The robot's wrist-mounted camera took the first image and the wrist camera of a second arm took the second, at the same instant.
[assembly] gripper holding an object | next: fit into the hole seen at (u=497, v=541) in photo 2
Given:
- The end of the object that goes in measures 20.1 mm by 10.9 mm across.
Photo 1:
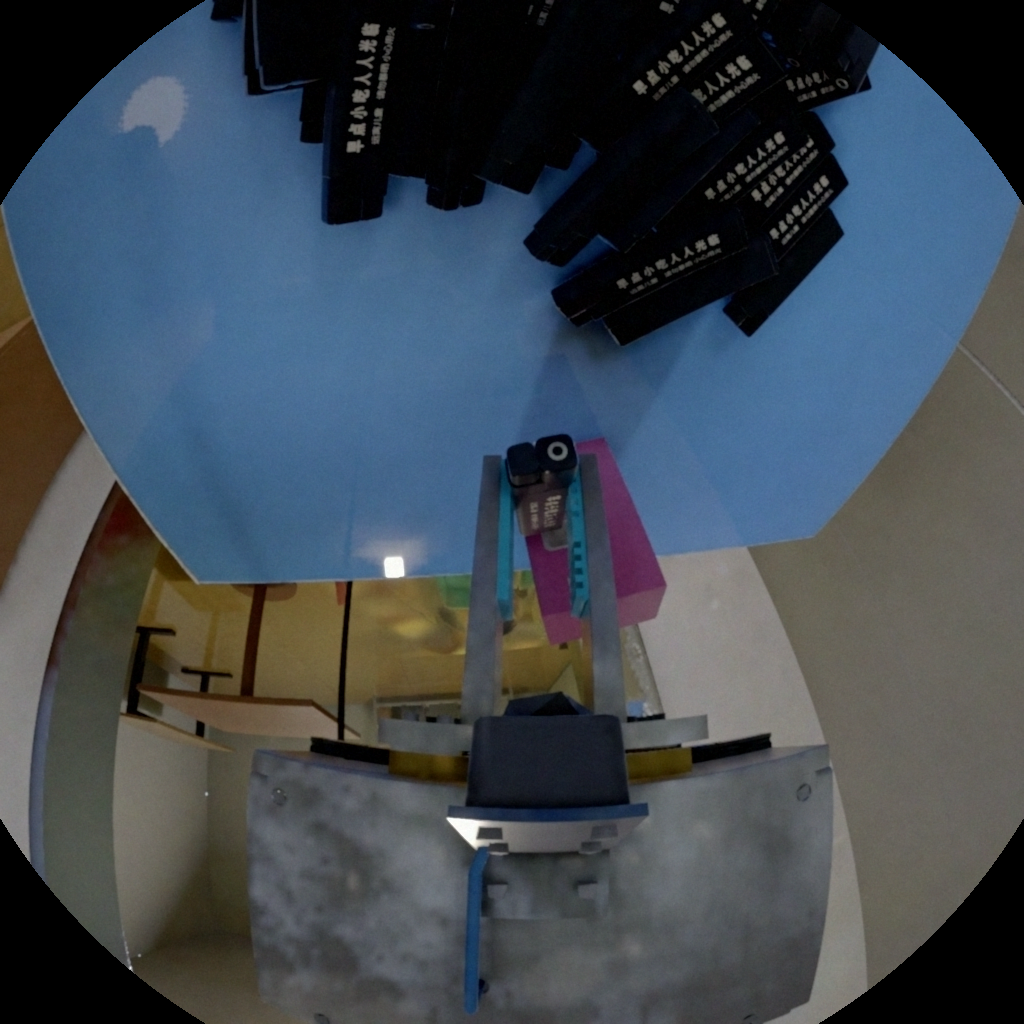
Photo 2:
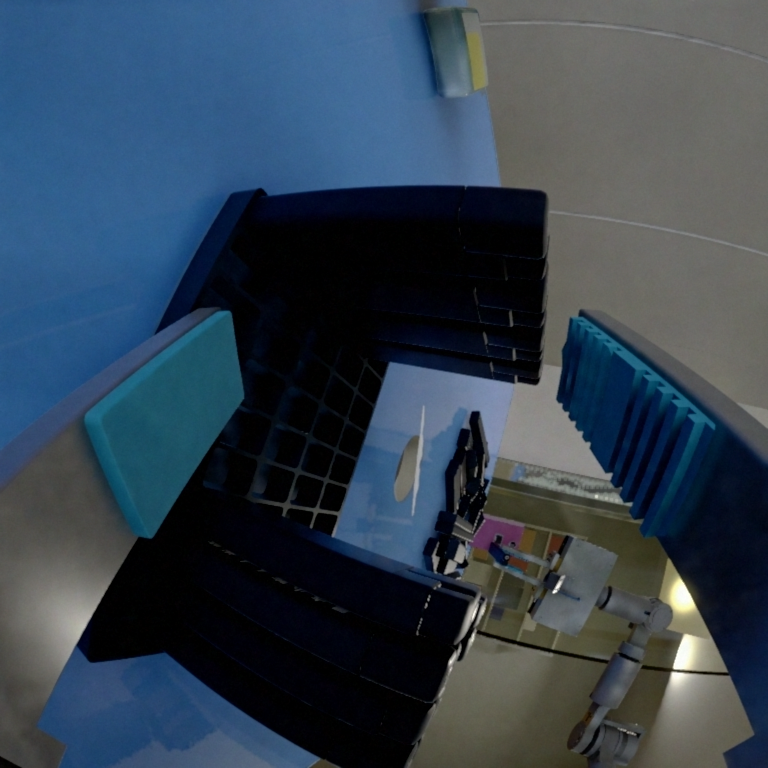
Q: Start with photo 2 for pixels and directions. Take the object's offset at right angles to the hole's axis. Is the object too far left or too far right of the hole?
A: left
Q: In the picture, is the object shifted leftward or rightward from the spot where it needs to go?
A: It's shifted leftward.
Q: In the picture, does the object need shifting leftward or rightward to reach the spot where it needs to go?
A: It needs shifting rightward.
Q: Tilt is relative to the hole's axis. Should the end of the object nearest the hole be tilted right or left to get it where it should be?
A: right
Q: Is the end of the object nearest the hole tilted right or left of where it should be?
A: left
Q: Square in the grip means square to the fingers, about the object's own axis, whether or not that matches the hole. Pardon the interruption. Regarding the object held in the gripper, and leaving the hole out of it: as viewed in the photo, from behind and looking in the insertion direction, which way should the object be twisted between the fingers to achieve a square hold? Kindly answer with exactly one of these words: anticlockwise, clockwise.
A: clockwise
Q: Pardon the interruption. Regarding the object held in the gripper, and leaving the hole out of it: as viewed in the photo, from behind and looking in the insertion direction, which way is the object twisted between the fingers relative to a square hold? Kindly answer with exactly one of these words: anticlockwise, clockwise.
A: anticlockwise
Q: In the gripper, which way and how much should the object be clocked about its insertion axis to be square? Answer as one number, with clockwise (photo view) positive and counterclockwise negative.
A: 10°
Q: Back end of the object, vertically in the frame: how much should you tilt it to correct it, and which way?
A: 3°, up
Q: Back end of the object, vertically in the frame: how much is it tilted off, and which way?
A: 3°, down
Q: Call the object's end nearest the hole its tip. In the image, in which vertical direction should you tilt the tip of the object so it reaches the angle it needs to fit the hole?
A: Down
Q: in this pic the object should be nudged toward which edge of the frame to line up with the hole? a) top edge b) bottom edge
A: a
